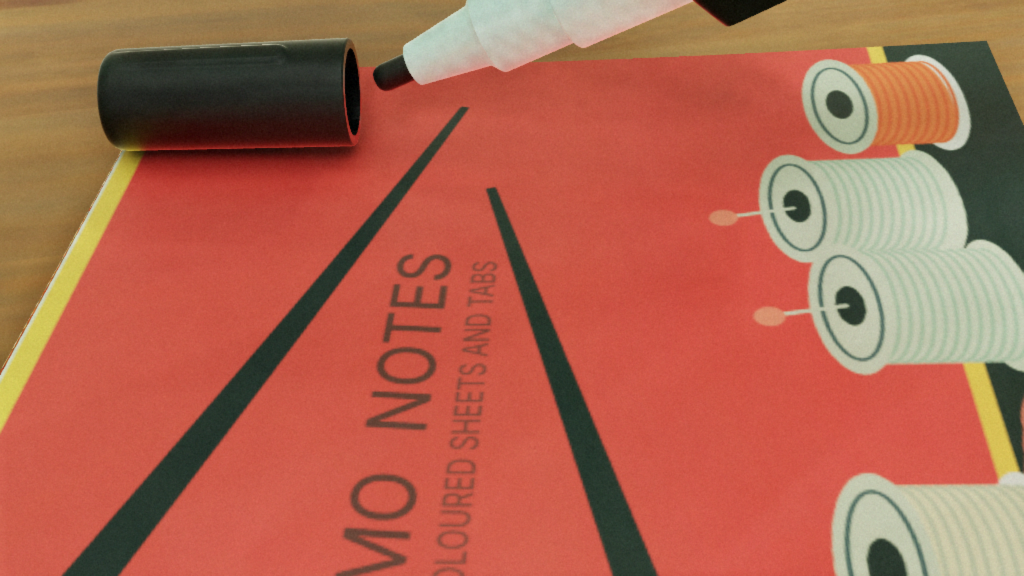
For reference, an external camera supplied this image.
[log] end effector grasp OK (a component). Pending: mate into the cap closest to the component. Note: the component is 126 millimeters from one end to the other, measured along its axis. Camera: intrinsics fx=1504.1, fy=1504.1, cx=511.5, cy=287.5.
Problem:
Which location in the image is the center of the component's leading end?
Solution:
(377, 81)
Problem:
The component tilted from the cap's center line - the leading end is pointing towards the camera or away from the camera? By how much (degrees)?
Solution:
15 deg away
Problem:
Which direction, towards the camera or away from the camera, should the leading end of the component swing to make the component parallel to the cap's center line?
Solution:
Towards
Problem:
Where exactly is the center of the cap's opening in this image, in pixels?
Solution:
(352, 92)
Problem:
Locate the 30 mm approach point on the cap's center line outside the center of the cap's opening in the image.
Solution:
(565, 85)
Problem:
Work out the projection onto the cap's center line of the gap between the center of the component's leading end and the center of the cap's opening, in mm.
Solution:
3.9
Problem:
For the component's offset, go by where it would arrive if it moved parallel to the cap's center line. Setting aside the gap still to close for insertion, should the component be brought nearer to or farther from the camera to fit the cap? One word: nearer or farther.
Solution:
farther
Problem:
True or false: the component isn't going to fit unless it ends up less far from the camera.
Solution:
False
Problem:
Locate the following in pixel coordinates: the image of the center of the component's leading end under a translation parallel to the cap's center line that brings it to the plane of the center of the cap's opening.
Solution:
(350, 82)
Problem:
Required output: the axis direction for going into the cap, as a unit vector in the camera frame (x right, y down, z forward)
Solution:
[-1.00, 0.02, 0.07]
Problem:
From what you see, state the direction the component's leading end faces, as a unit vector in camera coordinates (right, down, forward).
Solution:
[-0.87, 0.33, 0.35]
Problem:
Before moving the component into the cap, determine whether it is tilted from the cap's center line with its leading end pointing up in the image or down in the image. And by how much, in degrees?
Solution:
20 deg down
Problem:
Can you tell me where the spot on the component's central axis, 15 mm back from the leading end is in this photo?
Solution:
(470, 39)
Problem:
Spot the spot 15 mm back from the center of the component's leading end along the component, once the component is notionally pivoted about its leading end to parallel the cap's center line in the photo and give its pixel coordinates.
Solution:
(484, 77)
